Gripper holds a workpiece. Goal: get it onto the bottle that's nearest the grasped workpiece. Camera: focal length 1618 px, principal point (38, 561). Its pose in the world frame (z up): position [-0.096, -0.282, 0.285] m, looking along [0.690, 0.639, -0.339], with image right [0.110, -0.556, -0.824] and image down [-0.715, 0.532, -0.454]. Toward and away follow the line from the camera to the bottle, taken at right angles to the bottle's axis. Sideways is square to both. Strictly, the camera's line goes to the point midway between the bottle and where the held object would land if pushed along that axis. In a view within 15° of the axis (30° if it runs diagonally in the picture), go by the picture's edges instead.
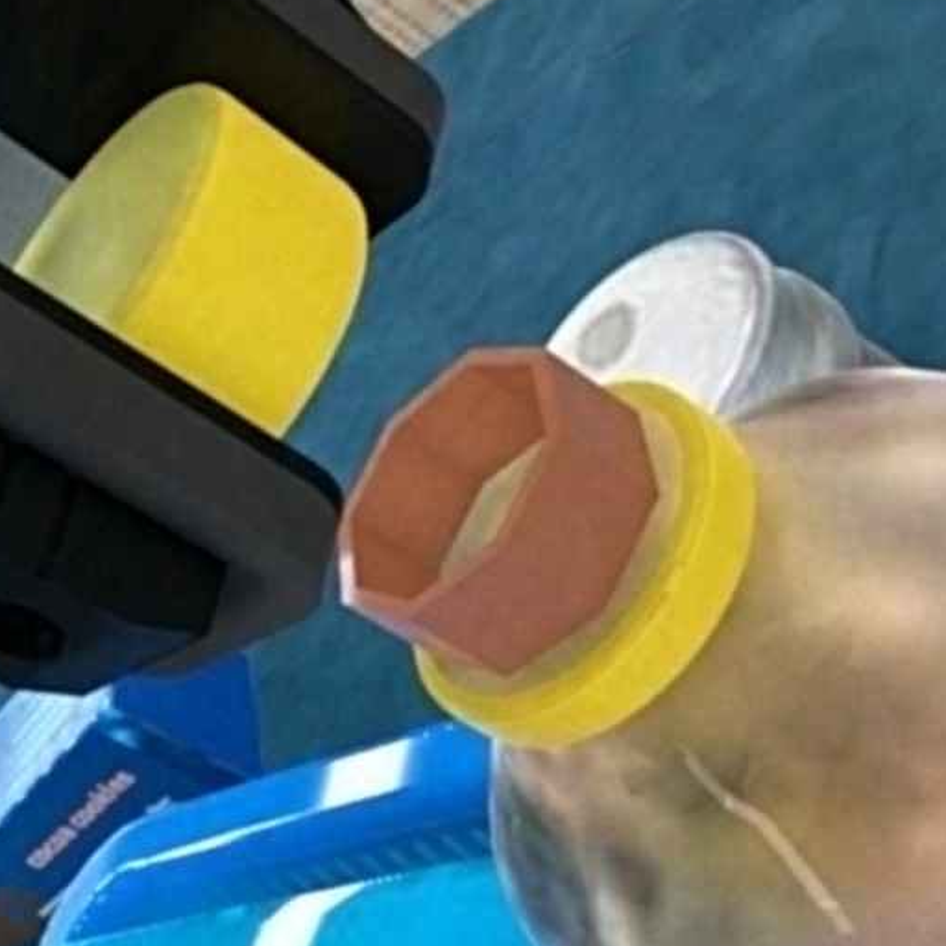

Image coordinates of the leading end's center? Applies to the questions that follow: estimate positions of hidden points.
(229, 370)
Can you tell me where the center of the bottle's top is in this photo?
(440, 478)
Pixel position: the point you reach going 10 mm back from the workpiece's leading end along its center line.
(116, 293)
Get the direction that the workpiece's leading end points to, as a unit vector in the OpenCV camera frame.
[0.81, 0.48, 0.34]
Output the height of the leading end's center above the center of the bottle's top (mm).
20 mm
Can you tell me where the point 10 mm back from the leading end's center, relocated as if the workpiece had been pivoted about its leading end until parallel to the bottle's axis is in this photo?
(113, 297)
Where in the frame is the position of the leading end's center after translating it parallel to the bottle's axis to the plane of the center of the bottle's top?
(441, 503)
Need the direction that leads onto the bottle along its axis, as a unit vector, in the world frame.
[0.00, 0.00, -1.00]
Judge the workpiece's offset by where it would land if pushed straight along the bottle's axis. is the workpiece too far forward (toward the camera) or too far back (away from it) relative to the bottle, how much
too far forward, 2 mm
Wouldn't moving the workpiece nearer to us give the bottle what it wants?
No
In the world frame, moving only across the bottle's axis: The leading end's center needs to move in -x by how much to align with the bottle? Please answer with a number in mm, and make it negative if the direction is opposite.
-3
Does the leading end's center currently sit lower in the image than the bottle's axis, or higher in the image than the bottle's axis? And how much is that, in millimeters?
lower, 2 mm
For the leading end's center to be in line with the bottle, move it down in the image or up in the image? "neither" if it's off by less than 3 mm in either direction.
neither
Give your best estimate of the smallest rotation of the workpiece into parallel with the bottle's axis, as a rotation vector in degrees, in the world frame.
[-2, -1, 0]
